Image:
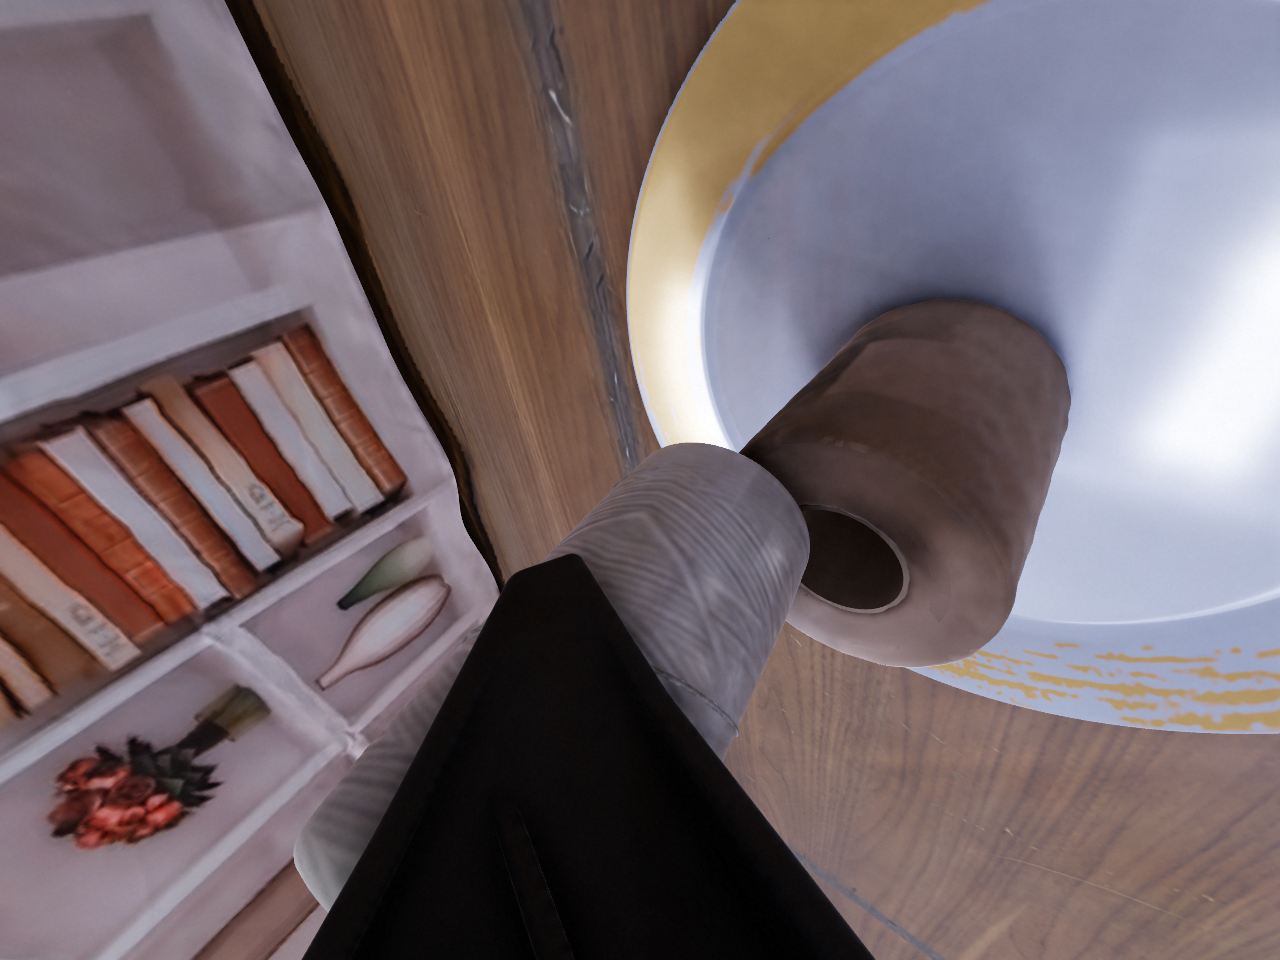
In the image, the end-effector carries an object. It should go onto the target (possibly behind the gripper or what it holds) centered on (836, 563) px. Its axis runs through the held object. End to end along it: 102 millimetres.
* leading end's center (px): (719, 516)
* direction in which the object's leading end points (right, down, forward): [0.52, -0.57, 0.64]
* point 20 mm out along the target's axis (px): (800, 620)
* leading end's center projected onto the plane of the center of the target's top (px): (732, 502)
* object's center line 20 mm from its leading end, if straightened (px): (675, 565)
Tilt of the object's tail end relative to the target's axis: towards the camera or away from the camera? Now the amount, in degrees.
3 deg towards
